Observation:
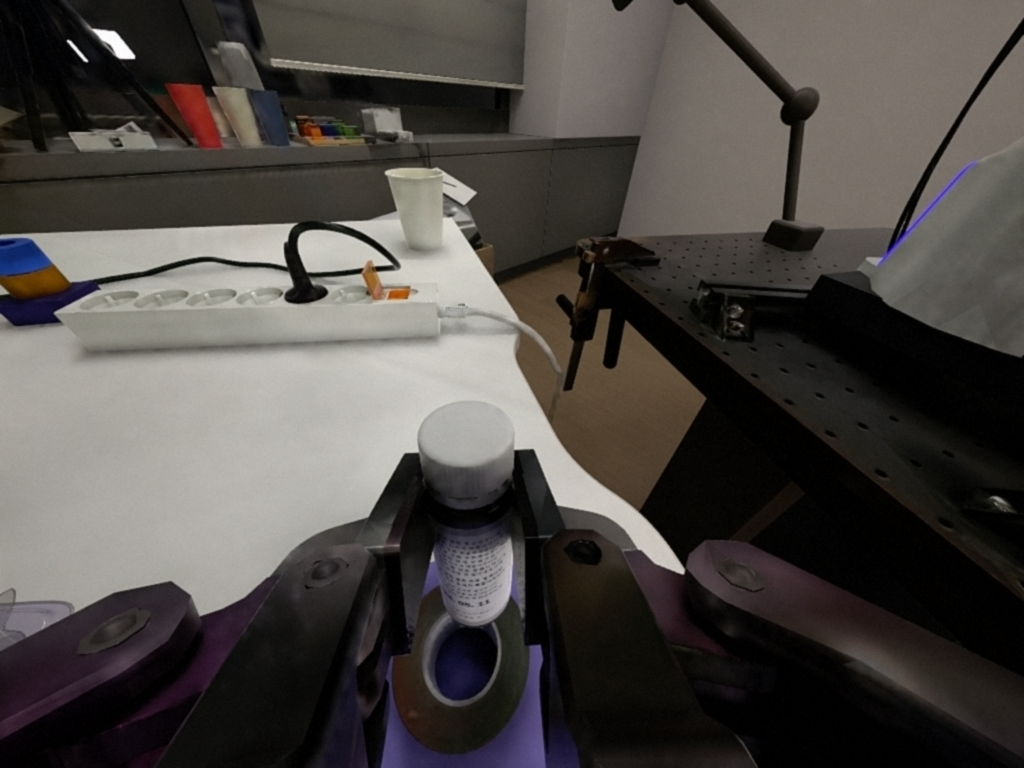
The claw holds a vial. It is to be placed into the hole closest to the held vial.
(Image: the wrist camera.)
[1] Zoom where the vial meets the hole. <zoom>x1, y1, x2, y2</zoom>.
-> <zoom>270, 418, 620, 768</zoom>
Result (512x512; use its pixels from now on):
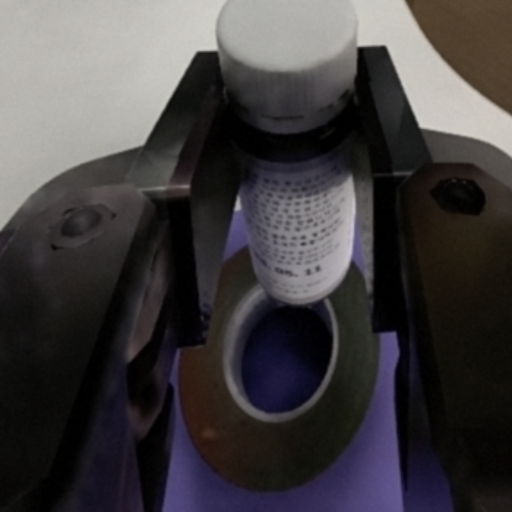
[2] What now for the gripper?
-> Swing the vial's top 5° toward the bottom of the picture, pivoting on its bottom. Move the vial 5.6 mm left and 12.5 mm toward the bottom of the picture. Then slide it straight in.
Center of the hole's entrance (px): (281, 341)
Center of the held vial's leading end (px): (303, 251)
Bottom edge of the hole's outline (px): (274, 413)
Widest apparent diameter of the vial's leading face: 108 px
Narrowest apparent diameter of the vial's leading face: 95 px
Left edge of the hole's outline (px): (229, 340)
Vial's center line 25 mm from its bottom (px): (299, 199)
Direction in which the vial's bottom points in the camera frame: [-0.03, 0.82, 0.57]
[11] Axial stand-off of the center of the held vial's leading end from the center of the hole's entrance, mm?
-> Unclear from nearly end-on: probably 22 to 39 mm. A side view would help.
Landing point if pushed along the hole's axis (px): (306, 284)
